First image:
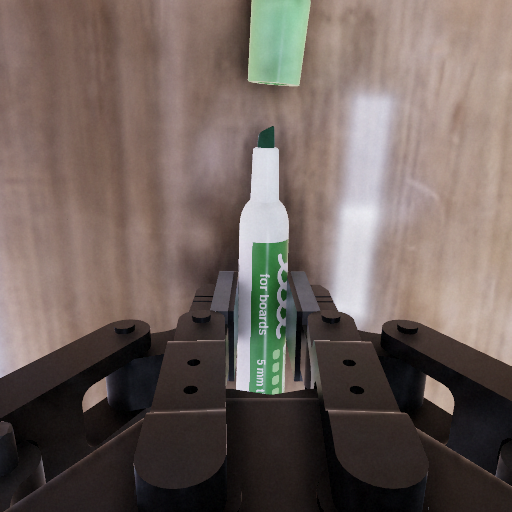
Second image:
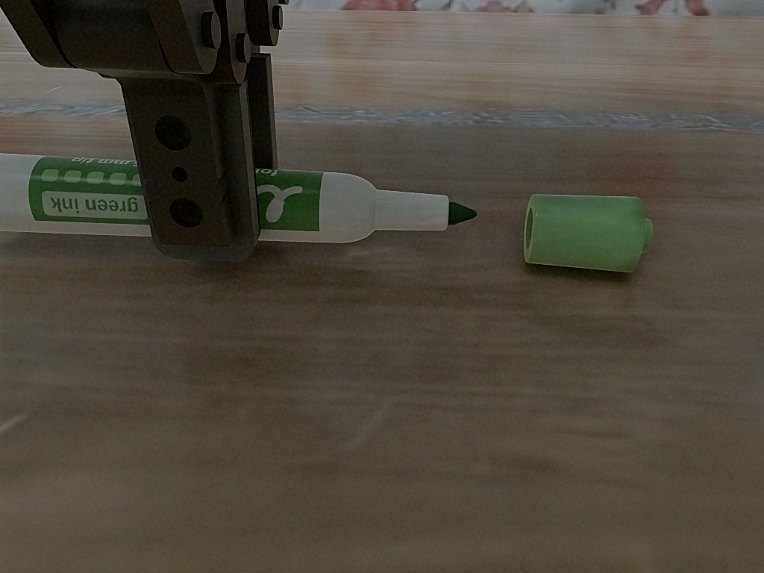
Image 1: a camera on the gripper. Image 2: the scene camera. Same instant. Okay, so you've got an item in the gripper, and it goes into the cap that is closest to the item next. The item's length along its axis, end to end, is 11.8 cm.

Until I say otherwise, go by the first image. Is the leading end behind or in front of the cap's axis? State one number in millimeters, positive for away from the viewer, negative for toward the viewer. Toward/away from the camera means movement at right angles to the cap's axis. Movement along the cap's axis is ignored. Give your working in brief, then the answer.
The first image: leading end at [269, 125], cap at [273, 83]
The second image: leading end at [476, 214], cap at [529, 228]
Let g be the gap along the axis, d the offset away from the first image's camera, and s the offset to the right in the first image
s ≈ -0.1 mm
In the first image it looks 12.1 mm out along the axis: 1.0 g + 0.05 d = 12.1
In the second image it looks -2.5 mm across the axis (down is positive): 0.91 d + 0.41 s = -2.5
Solving: g = 12.2 mm, d = -2.7 mm
Answer: -2.7
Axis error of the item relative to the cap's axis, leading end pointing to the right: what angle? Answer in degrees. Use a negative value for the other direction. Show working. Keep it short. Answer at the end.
Leading end at [269, 125]
50 mm back along its center line: [265, 279]
If it were straight, that would be at [255, 277]
The difference has a component of 10.2 px to the right
At about 2.94 px/mm, that's 10.2 / 2.94 = 3.5 mm
Its tail end leans asin(3.5 / 50) = 4° that way, so its leading end points to the left
Answer: -4
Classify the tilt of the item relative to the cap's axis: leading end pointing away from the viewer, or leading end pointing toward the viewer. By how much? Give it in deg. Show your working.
Leading end at [269, 125]
50 mm back along its center line: [265, 279]
If it were straight, that would be at [255, 277]
The difference has a component of 0.9 px toward the viewer
At about 1.06 px/mm, that's 0.9 / 1.06 = 0.8 mm
Its tail end leans asin(0.8 / 50) = 1° that way, so its leading end points away from the viewer
Answer: Away, 1 deg
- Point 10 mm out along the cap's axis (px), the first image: [270, 118]
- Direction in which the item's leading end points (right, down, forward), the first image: [0.02, -0.95, -0.30]
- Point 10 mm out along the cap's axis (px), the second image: [485, 226]
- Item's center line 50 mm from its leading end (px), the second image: [259, 204]
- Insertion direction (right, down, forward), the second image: [0.99, 0.07, -0.09]
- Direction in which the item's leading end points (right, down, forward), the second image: [1.00, 0.05, -0.02]
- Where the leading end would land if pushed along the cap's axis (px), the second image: [530, 217]
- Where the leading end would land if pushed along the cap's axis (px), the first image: [273, 83]
